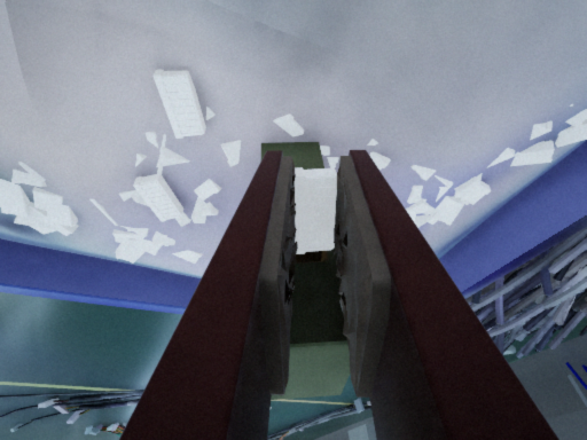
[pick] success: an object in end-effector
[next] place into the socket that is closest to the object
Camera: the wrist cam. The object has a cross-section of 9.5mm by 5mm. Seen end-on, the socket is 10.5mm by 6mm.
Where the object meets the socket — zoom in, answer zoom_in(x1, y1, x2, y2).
zoom_in(230, 140, 370, 280)
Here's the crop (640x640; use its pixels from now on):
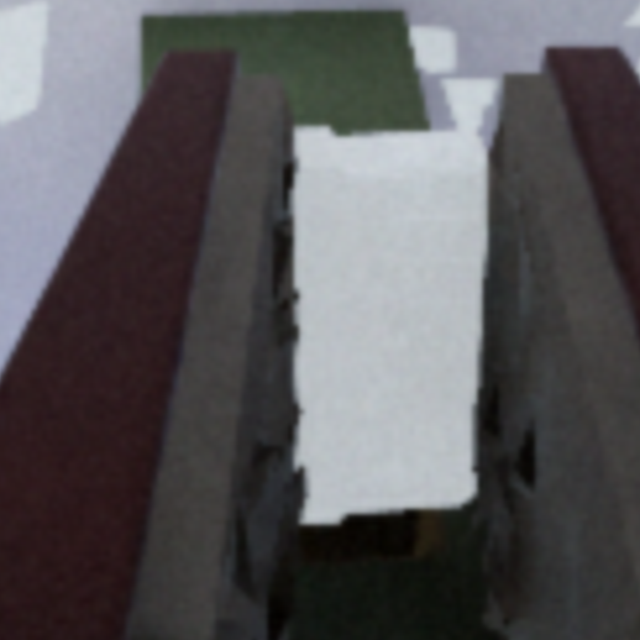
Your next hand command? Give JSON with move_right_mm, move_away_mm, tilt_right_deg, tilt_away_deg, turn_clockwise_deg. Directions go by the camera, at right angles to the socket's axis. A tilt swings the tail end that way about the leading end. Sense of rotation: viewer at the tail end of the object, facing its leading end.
{"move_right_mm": -2.3, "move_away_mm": -0.8, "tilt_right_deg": 4, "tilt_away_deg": -15, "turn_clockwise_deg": 1}
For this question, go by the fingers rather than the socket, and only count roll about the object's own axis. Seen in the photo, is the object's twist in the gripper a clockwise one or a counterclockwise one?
It's a counterclockwise twist.
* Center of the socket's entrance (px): [338, 515]
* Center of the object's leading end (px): [382, 493]
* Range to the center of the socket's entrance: 8.0 cm
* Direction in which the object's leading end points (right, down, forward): [0.02, 0.85, 0.52]
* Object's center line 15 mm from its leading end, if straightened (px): [404, 293]
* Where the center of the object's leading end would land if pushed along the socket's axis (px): [381, 507]
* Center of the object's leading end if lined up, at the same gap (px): [338, 501]
